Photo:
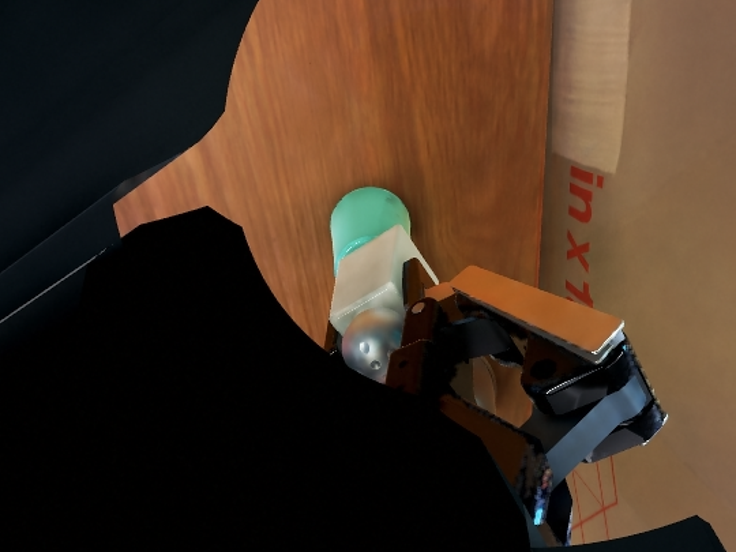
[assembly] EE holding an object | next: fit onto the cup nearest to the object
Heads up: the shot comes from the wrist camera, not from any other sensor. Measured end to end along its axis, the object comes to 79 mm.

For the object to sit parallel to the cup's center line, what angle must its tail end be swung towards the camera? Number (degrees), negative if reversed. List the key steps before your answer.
Leading end at (388, 271)
50 mm back along its center line: (381, 322)
If it were straight, that would be at (397, 327)
The difference has a component of 6.5 px towards the camera
At about 2.21 px/mm, that's 6.5 / 2.21 = 2.9 mm
Its tail end leans asin(2.9 / 50) = 3° that way, so its leading end points away from the camera
Answer: -3
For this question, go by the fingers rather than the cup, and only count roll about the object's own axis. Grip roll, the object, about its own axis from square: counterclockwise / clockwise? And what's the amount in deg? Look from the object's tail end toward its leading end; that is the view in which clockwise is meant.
Counterclockwise, 1 degree
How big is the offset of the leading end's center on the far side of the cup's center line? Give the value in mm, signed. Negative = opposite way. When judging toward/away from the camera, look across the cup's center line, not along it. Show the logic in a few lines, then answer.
Leading end at (388, 271), cup at (374, 273)
Gap along the axis ≈ 5.2 mm
Pushed straight on, it lands at (388, 266)
Its miss has a component of 5.6 px towards the camera
Scale that way ≈ 1.84 px/mm
Offset = 5.6 / 1.84 = 3.0 mm
Answer: -3.0
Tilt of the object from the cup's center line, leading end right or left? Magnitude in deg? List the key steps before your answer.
Leading end at (388, 271)
50 mm back along its center line: (381, 322)
If it were straight, that would be at (397, 327)
The difference has a component of 14.8 px left
At about 2.6 px/mm, that's 14.8 / 2.6 = 5.7 mm
Its tail end leans asin(5.7 / 50) = 7° that way, so its leading end points right
Answer: Right, 7 degrees
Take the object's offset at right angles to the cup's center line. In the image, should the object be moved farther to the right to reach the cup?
No
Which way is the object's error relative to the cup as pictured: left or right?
Right
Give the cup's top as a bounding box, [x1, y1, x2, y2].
[335, 237, 412, 307]
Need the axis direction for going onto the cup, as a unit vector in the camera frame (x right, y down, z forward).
[-0.06, -0.46, 0.89]
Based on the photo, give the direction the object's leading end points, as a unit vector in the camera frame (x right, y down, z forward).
[0.06, -0.41, 0.91]
